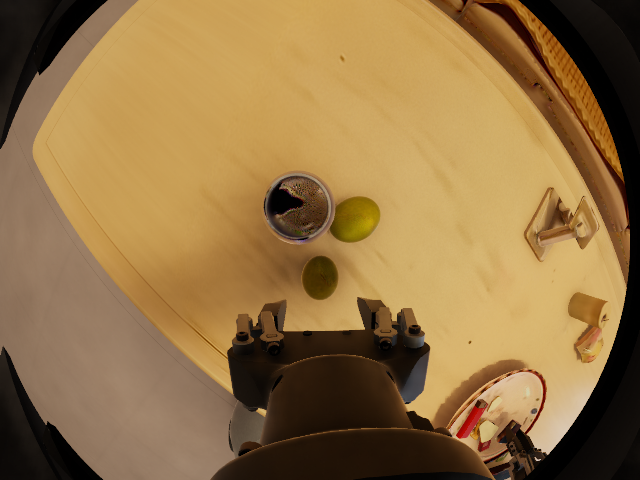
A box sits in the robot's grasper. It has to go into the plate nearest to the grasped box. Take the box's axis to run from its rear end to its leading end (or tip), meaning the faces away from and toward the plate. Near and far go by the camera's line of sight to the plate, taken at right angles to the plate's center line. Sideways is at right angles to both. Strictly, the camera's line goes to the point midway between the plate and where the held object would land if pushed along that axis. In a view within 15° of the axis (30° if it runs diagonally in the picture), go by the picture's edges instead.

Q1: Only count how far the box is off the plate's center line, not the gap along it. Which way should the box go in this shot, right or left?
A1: It should go left.
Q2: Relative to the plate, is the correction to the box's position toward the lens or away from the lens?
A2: Toward the lens
